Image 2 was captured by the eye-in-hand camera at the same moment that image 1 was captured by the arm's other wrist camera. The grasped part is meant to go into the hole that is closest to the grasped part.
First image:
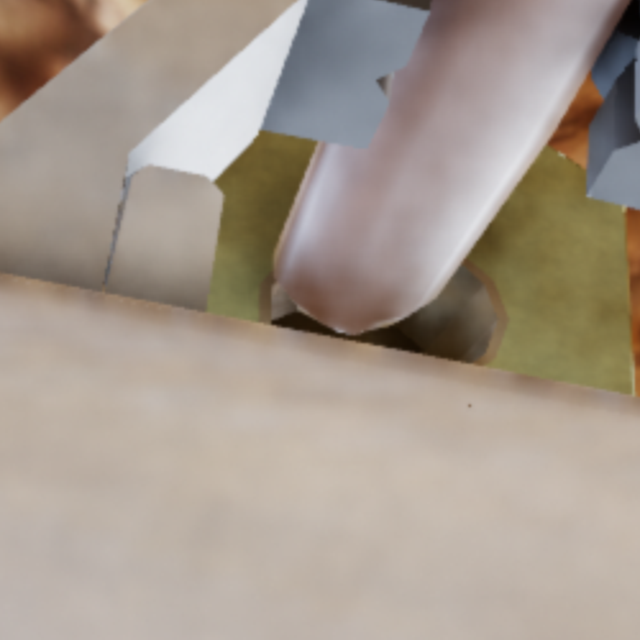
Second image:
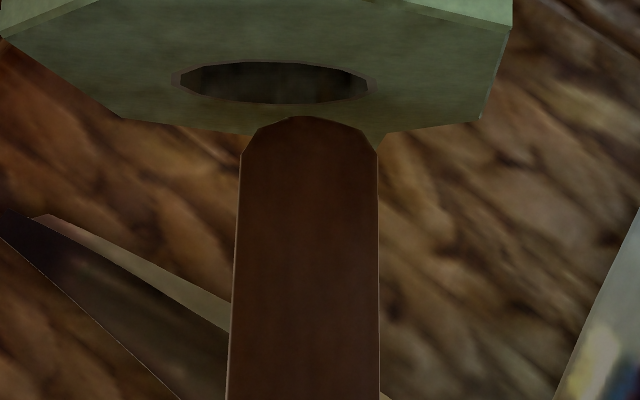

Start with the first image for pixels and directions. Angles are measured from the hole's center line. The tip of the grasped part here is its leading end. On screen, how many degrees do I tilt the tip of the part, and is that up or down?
4°, up
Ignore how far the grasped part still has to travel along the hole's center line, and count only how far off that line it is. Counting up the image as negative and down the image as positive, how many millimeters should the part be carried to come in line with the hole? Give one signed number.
+0.6 mm
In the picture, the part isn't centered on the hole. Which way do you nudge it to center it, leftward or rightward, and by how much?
Rightward, 4.7 mm
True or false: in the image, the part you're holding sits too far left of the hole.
True
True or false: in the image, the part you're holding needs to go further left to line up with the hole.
False
